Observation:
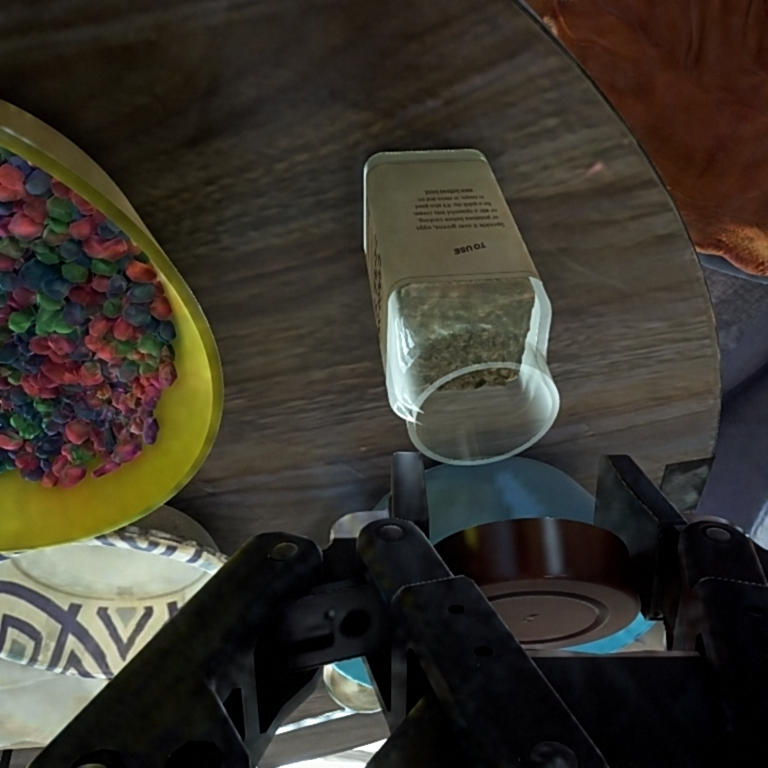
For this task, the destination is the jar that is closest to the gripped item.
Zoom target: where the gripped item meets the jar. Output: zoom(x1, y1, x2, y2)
zoom(380, 270, 760, 650)
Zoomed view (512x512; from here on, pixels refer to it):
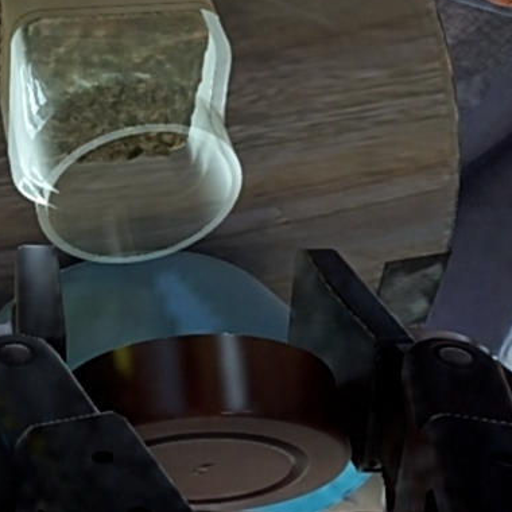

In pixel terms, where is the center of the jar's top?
x=139, y=198

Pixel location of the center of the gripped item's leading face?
x=192, y=395

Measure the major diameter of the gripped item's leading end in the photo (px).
279 px

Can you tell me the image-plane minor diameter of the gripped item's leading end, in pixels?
111 px

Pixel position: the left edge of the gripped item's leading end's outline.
x=59, y=408

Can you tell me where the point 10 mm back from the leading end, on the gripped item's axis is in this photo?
x=200, y=456

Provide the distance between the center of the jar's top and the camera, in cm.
17.4 cm

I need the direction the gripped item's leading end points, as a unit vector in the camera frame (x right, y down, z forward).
[0.01, -0.79, 0.62]

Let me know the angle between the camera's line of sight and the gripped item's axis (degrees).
67°

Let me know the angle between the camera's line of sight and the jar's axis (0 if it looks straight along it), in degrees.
50°

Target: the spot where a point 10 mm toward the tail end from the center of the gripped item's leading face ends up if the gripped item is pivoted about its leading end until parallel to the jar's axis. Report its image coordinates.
x=209, y=453

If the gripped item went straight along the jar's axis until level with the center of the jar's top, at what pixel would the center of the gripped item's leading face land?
x=142, y=219

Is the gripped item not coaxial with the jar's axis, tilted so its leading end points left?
no

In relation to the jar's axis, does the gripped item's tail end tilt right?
no

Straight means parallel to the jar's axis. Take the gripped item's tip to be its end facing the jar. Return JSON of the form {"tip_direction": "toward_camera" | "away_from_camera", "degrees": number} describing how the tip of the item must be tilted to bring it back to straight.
{"tip_direction": "away_from_camera", "degrees": 4}

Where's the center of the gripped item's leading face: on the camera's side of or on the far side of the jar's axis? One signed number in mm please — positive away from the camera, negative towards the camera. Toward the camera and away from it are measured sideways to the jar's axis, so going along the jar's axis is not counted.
6.1

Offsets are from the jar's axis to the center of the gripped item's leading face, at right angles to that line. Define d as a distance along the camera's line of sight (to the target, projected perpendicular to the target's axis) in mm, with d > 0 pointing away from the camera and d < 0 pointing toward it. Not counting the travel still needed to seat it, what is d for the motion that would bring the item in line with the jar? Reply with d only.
-6.1
